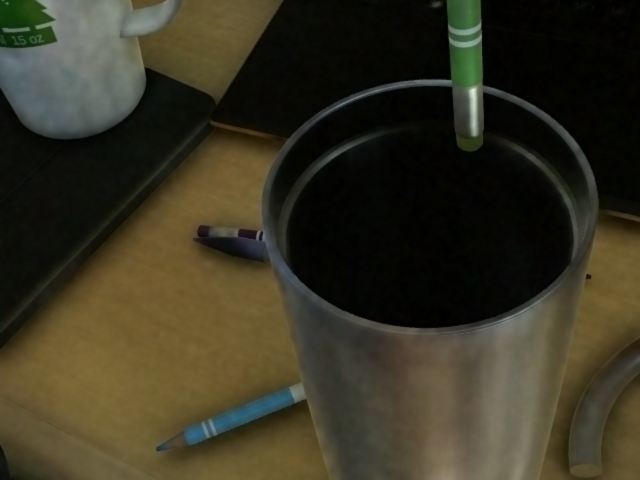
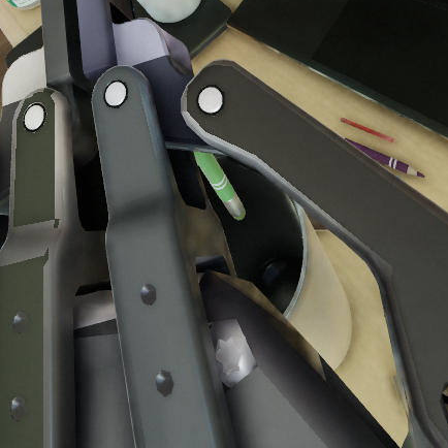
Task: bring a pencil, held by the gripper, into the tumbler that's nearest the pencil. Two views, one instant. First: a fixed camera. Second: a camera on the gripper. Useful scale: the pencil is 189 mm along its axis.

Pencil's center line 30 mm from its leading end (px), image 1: (465, 37)
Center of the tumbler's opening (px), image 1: (426, 192)
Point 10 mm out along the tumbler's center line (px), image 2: (208, 224)
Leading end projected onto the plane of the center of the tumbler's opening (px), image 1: (469, 163)
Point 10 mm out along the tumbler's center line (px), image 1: (425, 164)
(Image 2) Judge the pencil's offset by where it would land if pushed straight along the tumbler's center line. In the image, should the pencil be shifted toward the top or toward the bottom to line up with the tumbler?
Toward the bottom
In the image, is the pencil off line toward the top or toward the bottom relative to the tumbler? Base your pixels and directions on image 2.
Toward the top
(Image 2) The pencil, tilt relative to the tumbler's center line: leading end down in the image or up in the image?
Down
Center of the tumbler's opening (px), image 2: (215, 230)
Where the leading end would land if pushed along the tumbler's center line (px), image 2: (242, 217)
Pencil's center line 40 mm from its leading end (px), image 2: (210, 168)
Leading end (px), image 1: (470, 145)
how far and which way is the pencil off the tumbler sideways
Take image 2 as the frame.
13.4 mm right
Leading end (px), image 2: (239, 213)
